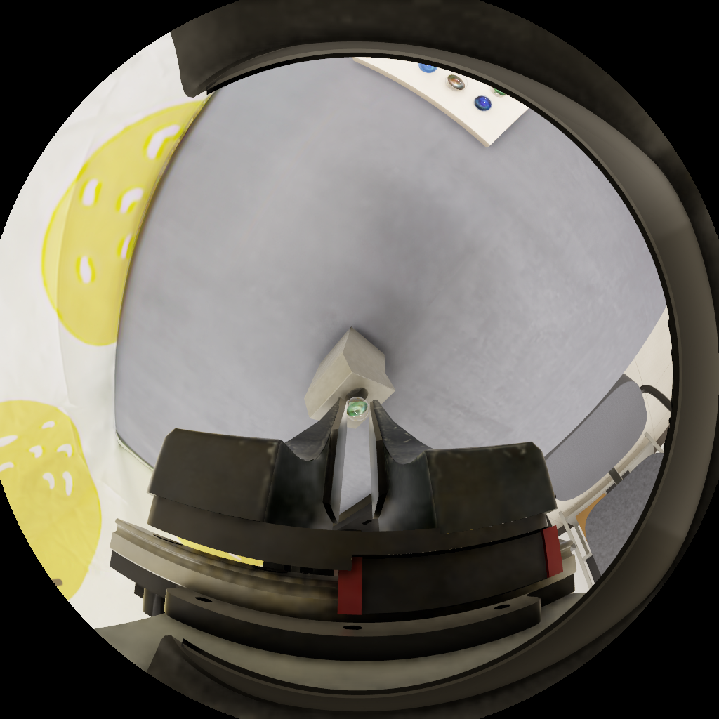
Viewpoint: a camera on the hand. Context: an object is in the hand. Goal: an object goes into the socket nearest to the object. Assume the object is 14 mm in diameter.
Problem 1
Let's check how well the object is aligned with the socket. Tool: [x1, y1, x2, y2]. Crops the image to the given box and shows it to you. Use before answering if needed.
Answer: [320, 340, 420, 440]
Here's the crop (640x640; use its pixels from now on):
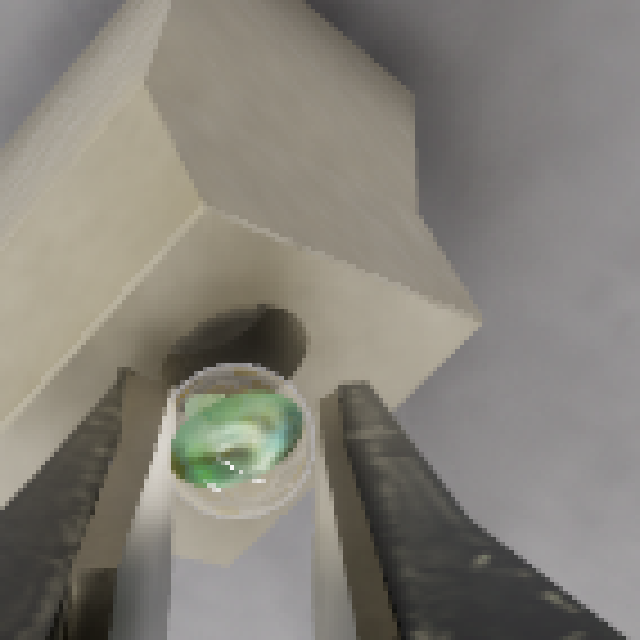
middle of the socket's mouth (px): x=234, y=362
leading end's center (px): x=212, y=385
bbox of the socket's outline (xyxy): [159, 306, 308, 415]
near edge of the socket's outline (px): x=214, y=317
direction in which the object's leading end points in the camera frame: [-0.32, -0.62, 0.72]
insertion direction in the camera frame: [-0.34, -0.63, 0.70]
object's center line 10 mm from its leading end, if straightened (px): x=249, y=467
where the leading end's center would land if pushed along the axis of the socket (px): x=202, y=364
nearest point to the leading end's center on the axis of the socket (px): x=244, y=382

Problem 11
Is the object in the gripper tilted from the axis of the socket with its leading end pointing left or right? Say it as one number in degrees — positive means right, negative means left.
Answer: 1

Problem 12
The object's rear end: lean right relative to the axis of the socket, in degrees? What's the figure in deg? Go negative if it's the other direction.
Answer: -1

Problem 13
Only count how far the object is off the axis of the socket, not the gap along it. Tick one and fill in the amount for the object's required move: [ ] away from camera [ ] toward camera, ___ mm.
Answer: Away from camera, 1.7 mm

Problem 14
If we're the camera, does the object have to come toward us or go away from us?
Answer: away from us
